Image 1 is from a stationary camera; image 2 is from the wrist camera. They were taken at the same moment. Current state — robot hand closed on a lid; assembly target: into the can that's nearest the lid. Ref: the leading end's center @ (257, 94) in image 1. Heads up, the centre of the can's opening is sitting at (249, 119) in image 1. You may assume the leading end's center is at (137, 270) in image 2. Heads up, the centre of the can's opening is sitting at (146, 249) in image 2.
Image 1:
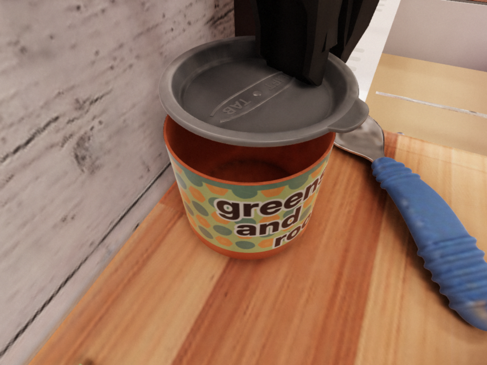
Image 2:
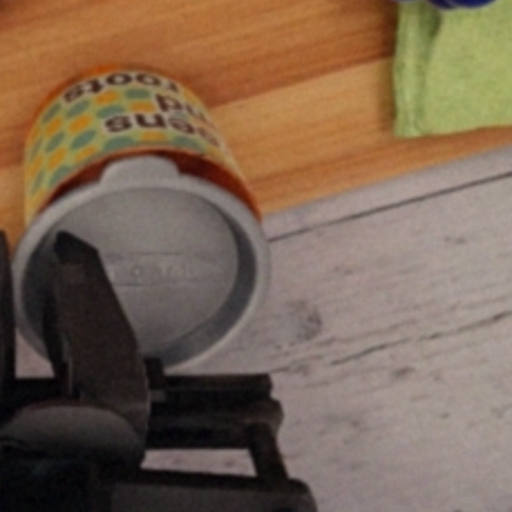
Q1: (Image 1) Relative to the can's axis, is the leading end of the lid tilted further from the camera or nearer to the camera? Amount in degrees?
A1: 0°
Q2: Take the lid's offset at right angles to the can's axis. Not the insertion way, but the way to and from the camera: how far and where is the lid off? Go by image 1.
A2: 2.5 mm too far from the camera
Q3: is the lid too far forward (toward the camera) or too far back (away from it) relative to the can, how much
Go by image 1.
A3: too far back, 2.5 mm
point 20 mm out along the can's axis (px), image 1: (249, 68)
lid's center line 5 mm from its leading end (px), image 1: (257, 81)
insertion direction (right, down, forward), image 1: [0.01, 0.65, 0.76]
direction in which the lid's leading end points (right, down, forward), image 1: [0.00, 0.65, 0.76]
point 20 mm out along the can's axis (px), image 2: (158, 301)
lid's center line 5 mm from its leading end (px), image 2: (139, 283)
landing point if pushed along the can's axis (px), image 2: (132, 248)
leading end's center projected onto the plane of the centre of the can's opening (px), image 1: (256, 115)
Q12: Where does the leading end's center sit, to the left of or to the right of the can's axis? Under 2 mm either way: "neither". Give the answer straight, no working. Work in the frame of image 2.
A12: left
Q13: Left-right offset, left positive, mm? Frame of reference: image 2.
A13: 3.5 mm
